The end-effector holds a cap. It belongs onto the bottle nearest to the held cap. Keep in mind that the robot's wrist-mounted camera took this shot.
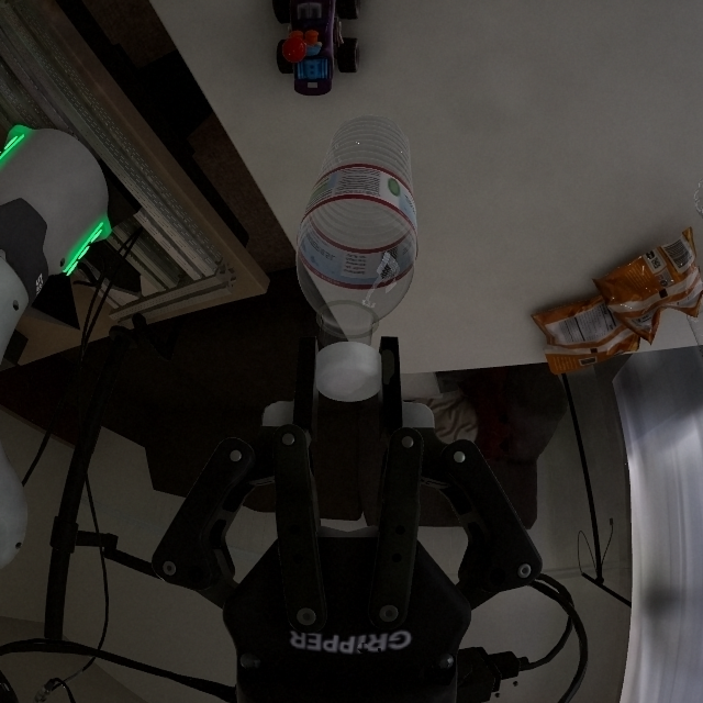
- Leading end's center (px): (348, 362)
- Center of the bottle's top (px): (344, 340)
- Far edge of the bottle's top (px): (343, 354)
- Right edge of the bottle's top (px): (371, 343)
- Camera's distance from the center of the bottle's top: 14.9 cm
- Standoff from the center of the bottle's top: 8.8 mm
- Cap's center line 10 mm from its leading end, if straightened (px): (346, 383)
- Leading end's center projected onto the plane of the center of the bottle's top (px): (351, 344)
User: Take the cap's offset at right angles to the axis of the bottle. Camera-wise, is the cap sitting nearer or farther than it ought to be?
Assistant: farther
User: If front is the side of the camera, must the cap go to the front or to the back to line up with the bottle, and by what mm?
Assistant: To the front, 2.7 mm.
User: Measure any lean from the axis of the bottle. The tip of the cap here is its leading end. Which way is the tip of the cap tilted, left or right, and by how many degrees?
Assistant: Left, 4.5 degrees
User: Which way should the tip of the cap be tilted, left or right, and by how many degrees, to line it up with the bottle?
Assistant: Right, 4.5 degrees
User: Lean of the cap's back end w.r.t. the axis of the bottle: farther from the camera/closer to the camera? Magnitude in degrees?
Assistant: 6.7° closer
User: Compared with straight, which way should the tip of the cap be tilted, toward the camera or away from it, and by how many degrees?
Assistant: Toward the camera, 6.7°
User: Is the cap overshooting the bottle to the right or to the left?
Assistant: right
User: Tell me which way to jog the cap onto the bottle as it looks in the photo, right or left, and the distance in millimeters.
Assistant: Left, 2.8 millimeters
